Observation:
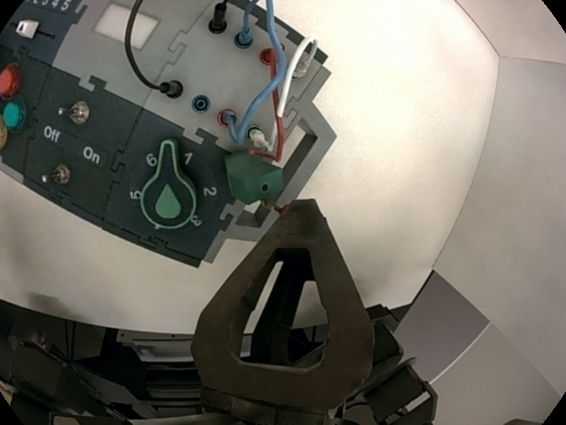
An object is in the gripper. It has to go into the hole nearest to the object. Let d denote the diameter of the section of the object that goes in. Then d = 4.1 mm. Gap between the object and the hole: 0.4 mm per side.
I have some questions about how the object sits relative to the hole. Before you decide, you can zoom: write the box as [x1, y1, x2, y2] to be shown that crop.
[210, 150, 310, 250]
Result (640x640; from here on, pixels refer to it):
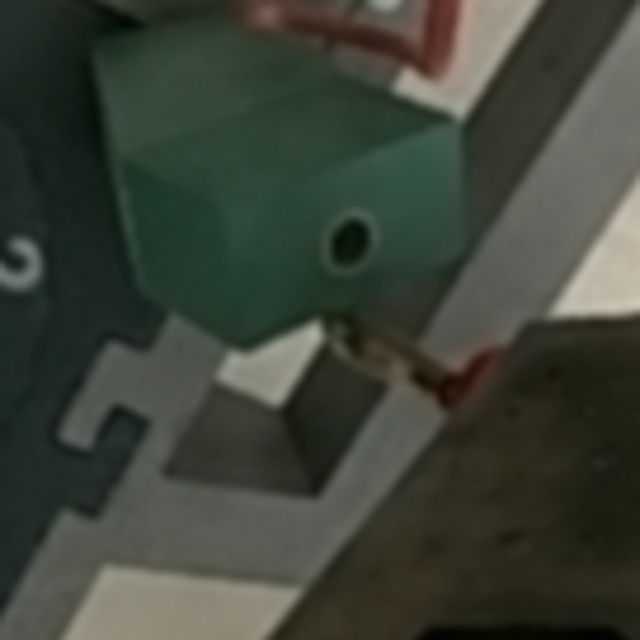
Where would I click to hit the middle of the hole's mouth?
x=350, y=243
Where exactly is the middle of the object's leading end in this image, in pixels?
x=329, y=322
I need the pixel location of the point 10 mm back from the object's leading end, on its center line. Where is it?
x=408, y=369
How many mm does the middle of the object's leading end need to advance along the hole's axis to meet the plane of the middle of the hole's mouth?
2.2 mm
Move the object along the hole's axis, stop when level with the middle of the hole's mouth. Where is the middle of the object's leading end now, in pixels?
x=313, y=314
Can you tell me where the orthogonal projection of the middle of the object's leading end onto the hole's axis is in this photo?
x=366, y=251
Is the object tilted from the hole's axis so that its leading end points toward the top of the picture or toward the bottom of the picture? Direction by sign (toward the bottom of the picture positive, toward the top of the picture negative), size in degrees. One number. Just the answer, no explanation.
-1
